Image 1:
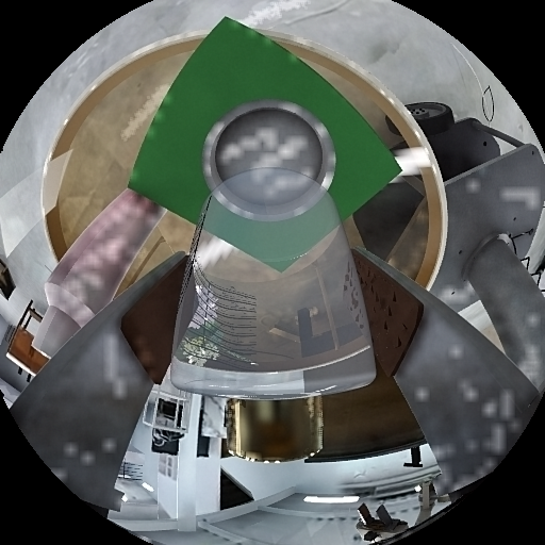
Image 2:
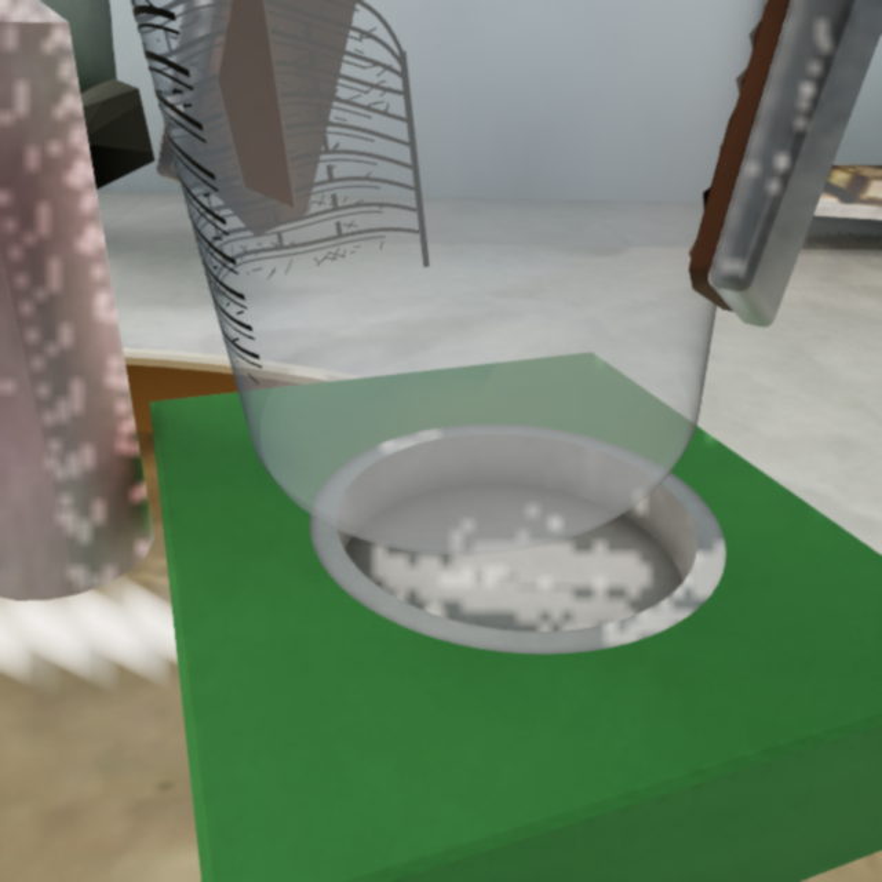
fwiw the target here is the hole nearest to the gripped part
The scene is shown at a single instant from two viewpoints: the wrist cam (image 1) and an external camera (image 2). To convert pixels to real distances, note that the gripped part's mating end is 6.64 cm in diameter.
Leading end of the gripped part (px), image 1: (269, 223)
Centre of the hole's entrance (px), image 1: (268, 165)
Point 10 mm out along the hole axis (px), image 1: (268, 170)
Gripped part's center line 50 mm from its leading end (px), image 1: (271, 324)
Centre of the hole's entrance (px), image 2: (514, 513)
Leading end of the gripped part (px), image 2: (471, 405)
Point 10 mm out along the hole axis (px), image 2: (518, 467)
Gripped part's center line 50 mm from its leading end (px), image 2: (451, 54)
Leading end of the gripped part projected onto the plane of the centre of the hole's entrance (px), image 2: (463, 568)
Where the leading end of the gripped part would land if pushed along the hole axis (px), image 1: (269, 197)

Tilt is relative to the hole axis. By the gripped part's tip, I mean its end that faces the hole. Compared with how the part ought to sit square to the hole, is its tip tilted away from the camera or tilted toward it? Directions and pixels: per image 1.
Toward it

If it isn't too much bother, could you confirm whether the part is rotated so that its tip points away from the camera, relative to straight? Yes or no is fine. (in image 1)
No

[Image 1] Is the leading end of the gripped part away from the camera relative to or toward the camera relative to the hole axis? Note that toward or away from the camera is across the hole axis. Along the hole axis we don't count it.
Away

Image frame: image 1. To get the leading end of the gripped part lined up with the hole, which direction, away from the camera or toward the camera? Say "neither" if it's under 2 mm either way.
Toward

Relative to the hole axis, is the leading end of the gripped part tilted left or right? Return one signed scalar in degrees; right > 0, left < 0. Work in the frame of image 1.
-1

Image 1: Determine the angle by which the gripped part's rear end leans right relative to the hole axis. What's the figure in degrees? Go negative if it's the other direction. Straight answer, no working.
+1
